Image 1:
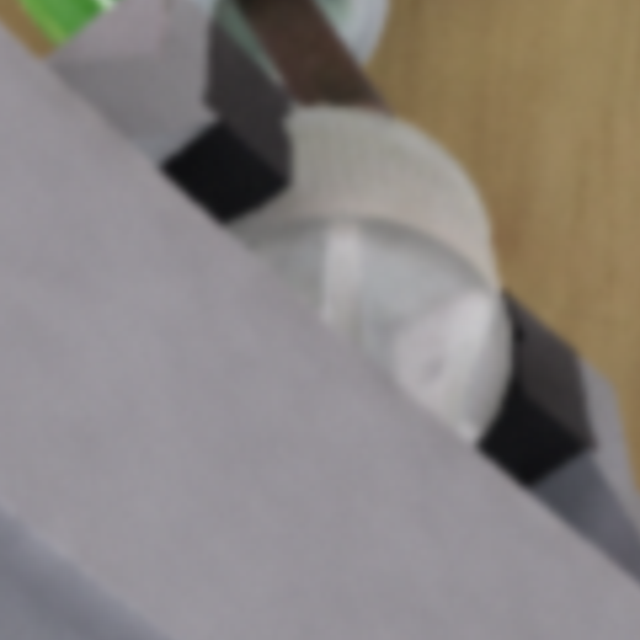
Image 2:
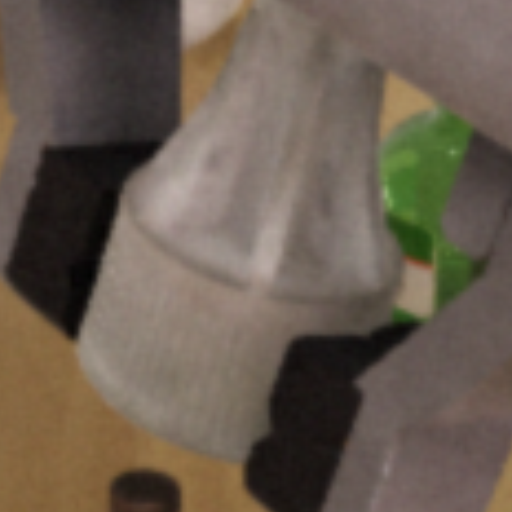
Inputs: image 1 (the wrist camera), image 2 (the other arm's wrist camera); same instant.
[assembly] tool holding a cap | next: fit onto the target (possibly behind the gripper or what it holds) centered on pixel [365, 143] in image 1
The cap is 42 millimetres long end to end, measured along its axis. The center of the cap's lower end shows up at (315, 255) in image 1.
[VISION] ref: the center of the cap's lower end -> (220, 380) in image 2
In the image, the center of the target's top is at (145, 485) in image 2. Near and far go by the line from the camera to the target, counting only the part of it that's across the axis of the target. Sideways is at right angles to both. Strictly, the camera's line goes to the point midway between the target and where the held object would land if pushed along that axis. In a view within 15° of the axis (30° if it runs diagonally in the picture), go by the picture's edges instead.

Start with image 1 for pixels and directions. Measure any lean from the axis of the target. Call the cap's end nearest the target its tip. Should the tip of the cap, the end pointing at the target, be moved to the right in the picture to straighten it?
No

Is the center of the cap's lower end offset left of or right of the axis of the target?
Left

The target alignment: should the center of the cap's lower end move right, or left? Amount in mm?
8.4 mm right

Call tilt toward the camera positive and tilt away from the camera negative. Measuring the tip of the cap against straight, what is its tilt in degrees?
-8.9°

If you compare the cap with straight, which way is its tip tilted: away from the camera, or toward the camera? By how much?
Away from the camera, 8.9 degrees
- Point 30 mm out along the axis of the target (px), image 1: (492, 338)
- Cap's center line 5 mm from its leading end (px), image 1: (319, 286)
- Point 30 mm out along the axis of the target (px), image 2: (147, 193)
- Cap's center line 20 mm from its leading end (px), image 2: (272, 198)
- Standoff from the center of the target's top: 8.8 mm
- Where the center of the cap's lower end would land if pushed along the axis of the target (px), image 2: (219, 462)
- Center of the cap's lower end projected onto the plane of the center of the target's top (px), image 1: (285, 201)
